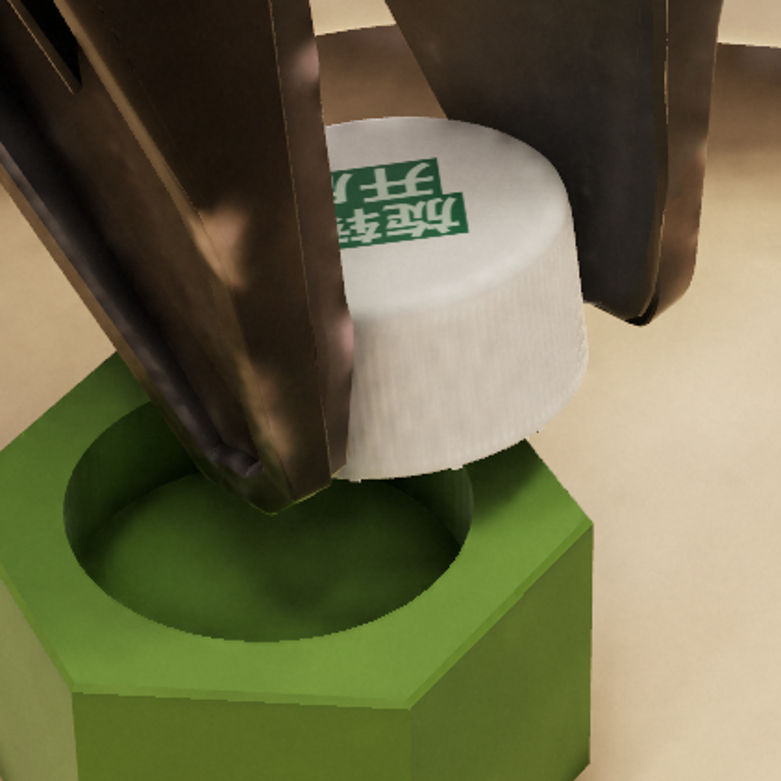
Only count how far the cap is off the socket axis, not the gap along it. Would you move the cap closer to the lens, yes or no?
Yes
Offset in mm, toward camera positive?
-8.9 mm
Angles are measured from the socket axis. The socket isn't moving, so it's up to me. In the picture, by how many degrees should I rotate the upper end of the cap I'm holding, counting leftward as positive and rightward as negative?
-5°
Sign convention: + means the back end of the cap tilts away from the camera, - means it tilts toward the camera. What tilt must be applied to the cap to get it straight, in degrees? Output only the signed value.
-7
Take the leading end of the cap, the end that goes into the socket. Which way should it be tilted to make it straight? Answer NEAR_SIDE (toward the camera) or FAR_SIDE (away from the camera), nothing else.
FAR_SIDE
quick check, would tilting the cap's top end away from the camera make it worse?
yes
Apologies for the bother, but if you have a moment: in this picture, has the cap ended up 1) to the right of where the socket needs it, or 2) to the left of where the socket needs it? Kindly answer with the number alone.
1
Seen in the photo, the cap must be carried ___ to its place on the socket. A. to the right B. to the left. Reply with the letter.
B
